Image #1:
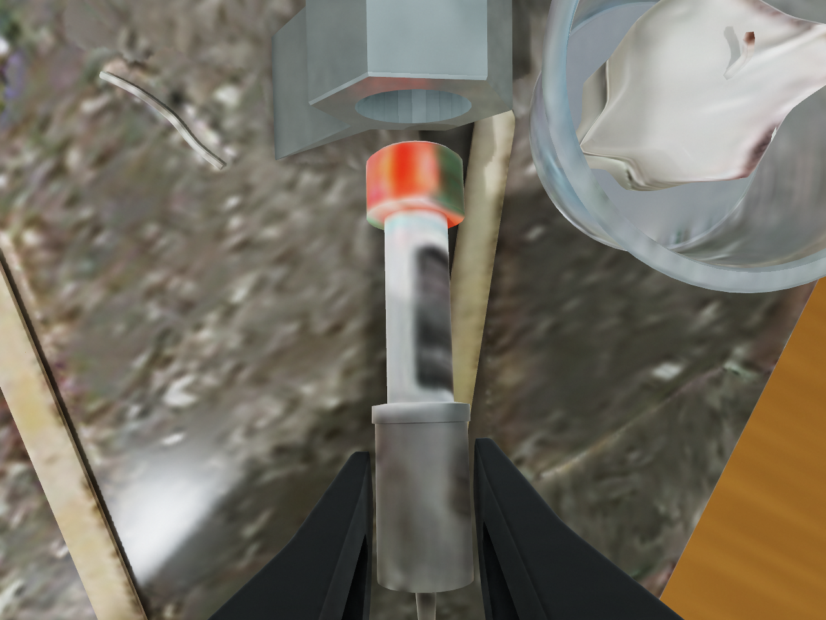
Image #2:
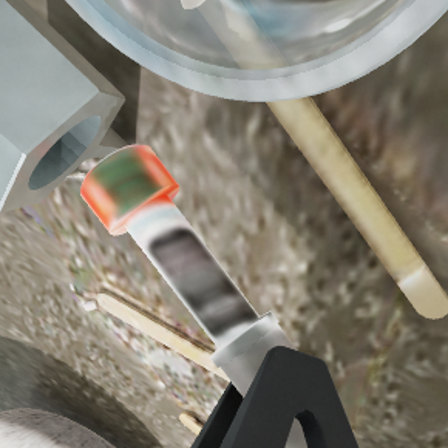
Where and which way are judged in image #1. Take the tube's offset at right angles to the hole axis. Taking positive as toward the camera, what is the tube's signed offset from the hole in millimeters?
-6 mm

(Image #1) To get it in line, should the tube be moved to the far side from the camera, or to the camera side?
To the camera side, 6 mm.

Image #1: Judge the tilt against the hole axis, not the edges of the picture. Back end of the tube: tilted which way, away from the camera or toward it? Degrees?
Toward the camera, 14°

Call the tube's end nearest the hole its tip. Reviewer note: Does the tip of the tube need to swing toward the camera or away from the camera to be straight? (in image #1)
The tip needs to swing 14° toward the camera.
